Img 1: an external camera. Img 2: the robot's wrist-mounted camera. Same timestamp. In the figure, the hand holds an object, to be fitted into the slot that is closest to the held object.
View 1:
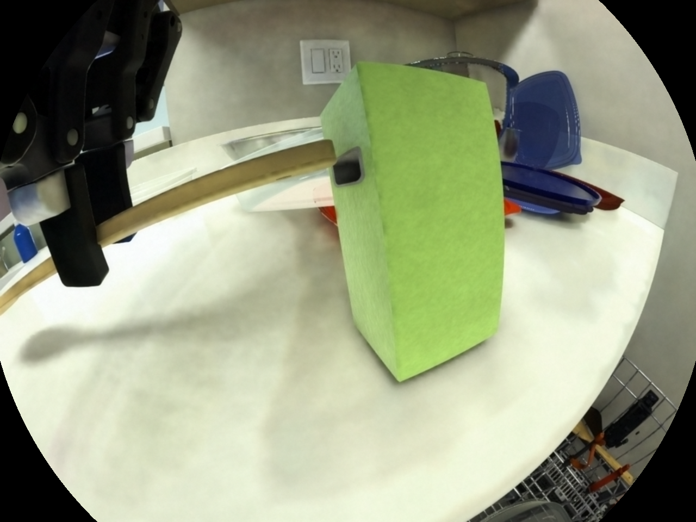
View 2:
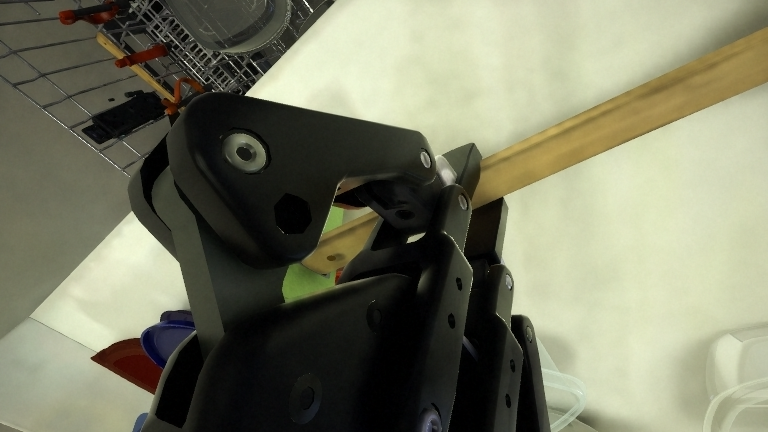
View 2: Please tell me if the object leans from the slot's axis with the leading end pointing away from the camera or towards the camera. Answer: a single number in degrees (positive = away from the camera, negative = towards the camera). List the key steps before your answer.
If it were straight, the object would be seen about 45° from end-on
It's seen about 52° from end-on
Its rear end leans 52 - 45 = 7° away from the camera, so its leading end points towards the camera
Answer: -7
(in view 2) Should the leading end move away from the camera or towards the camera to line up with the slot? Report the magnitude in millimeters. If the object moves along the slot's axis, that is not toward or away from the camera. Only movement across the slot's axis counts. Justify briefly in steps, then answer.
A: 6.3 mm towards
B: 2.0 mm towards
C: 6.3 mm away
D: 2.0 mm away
View 2: leading end at [307, 262], slot at [310, 261]
View 1: leading end at [332, 154], slot at [344, 170]
Let g be the gap along the axis, d the offset away from view 2's camera, and s the offset downward in view 2
s ≈ 0.1 mm
In view 2 it looks -1.3 mm out along the axis: 0.72 g + 0.7 d = -1.3
In view 1 it looks -5.0 mm across the axis (down is positive): 0.78 d - 0.63 s = -5.0
Solving: g = 4.3 mm, d = -6.3 mm
Answer: C
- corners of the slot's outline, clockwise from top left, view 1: [332, 163], [357, 148], [362, 180], [336, 185]
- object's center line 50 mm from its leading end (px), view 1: [171, 203]
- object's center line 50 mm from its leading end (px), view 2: [388, 225]
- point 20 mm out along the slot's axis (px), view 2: [335, 248]
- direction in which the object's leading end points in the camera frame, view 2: [-0.84, 0.40, 0.36]
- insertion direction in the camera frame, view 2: [-0.78, 0.41, 0.47]
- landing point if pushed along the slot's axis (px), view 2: [302, 265]
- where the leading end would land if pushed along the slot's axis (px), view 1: [346, 152]
